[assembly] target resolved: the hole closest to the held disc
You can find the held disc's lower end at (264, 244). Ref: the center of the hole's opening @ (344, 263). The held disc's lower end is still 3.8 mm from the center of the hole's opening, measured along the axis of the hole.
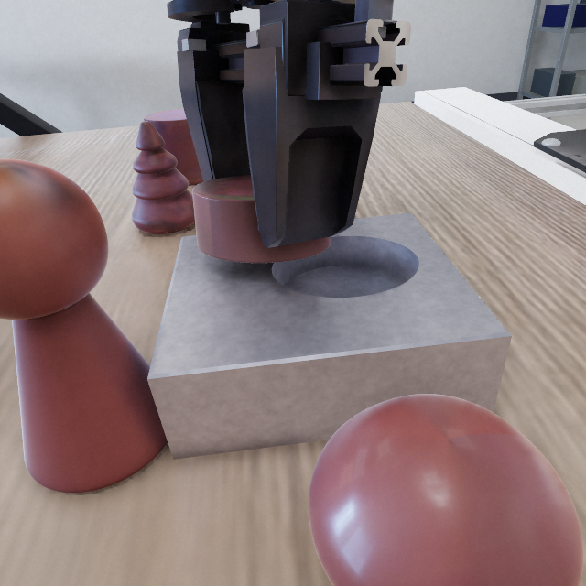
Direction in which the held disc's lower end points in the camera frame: [0.01, 0.90, 0.43]

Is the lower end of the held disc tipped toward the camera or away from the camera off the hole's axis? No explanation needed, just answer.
Toward
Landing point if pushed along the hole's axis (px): (265, 255)
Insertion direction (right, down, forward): [0.07, 0.84, 0.54]

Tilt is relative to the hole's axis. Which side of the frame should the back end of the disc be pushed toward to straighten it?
Left

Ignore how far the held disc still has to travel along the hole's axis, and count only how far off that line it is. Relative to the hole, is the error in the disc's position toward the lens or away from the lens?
Away from the lens
